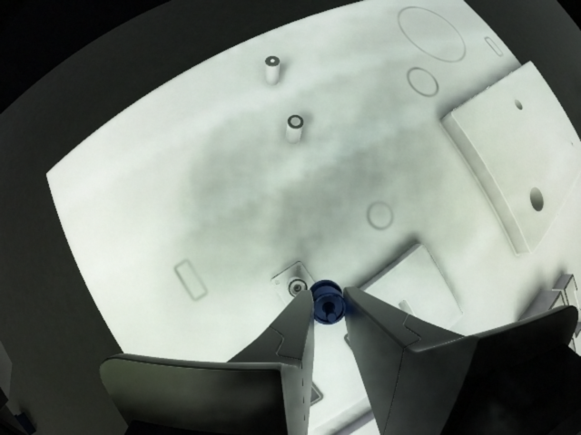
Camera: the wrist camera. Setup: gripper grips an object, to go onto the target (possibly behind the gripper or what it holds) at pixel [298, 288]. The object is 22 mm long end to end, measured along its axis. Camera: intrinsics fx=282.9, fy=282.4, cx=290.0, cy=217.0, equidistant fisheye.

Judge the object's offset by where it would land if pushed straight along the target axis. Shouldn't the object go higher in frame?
Yes

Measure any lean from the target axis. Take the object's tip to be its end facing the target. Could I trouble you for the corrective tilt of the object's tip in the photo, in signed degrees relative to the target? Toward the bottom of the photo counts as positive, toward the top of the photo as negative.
+13°

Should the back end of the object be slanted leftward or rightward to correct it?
It should be slanted rightward.

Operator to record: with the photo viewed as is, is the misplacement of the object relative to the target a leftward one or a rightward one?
Rightward

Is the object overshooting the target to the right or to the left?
right
